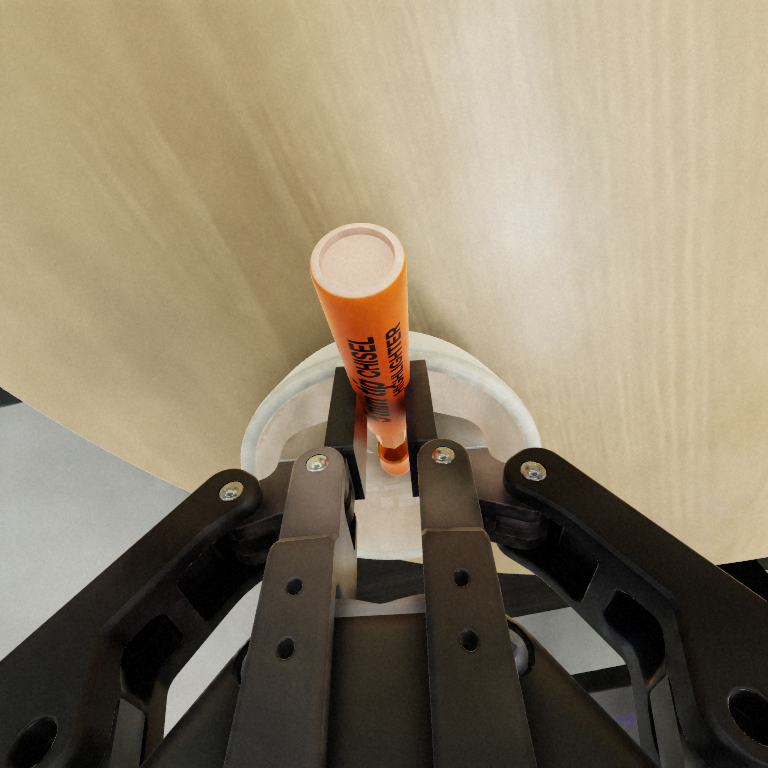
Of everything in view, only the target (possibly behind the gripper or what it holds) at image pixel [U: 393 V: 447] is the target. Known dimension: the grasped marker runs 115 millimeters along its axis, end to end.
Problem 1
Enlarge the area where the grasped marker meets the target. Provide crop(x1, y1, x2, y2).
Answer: crop(350, 380, 450, 480)
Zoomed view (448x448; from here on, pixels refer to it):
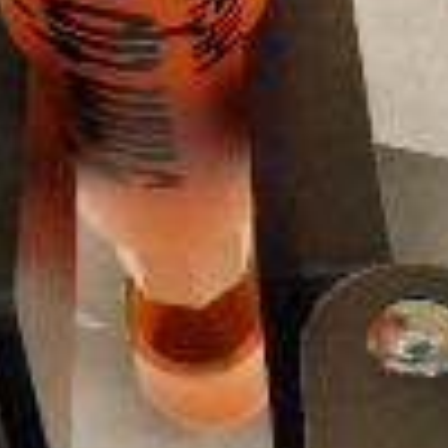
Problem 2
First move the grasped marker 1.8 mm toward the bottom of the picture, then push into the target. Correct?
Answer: No. That move goes the wrong way. Shift the grasped marker 1.8 mm toward the top of the picture. Then push it straight in.
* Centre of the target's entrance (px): x=195, y=301
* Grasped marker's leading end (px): x=185, y=243
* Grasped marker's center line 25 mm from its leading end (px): x=170, y=163
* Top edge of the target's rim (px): x=195, y=239
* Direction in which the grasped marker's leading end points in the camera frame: [0.07, 0.39, 0.92]
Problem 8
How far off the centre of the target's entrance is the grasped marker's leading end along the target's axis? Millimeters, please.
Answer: Unclear from nearly end-on: roughly 16 to 38 mm. A look from the side would settle it.
